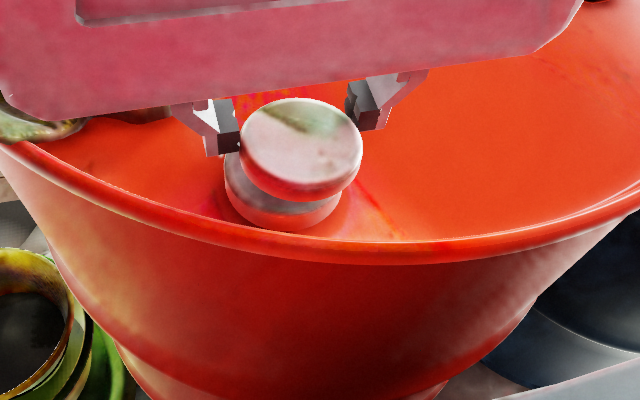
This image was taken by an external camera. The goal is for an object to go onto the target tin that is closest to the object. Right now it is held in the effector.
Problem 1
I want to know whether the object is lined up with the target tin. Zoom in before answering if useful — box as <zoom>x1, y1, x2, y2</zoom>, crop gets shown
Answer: <zoom>140, 30, 390, 280</zoom>
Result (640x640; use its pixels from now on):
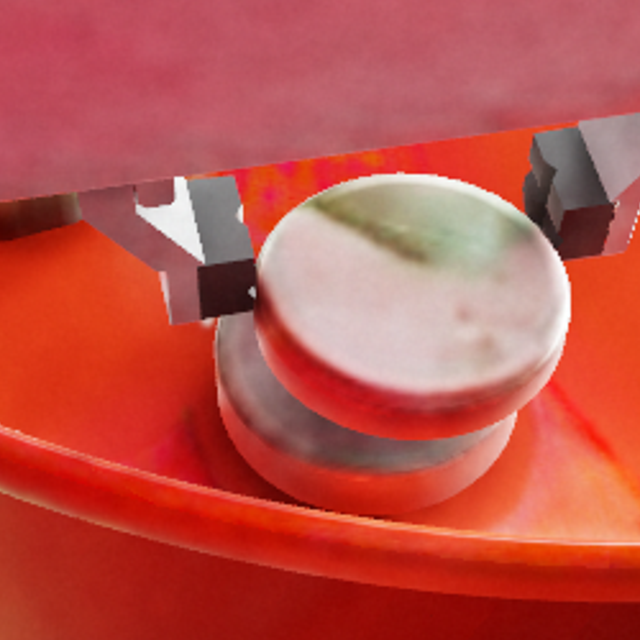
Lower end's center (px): (410, 315)
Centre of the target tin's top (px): (372, 343)
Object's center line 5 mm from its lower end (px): (412, 296)
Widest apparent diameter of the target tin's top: 313 px
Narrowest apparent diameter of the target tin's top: 250 px
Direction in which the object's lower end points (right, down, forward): [-0.08, 0.57, 0.82]
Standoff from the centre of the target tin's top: 11.5 mm
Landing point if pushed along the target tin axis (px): (406, 353)

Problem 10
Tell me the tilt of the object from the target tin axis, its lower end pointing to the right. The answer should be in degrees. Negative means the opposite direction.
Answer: 1

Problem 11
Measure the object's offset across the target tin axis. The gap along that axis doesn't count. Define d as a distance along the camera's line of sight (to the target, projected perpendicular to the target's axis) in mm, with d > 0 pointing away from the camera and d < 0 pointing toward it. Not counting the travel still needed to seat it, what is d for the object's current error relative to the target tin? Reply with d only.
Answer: -1.6

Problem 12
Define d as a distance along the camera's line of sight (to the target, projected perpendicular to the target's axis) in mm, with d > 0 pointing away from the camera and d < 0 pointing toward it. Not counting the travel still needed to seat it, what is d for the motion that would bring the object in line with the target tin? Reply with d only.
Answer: 1.6

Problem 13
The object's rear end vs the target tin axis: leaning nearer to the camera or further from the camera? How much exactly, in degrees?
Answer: Further, 3°

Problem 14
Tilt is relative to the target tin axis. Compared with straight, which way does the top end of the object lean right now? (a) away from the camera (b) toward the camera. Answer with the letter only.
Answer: a
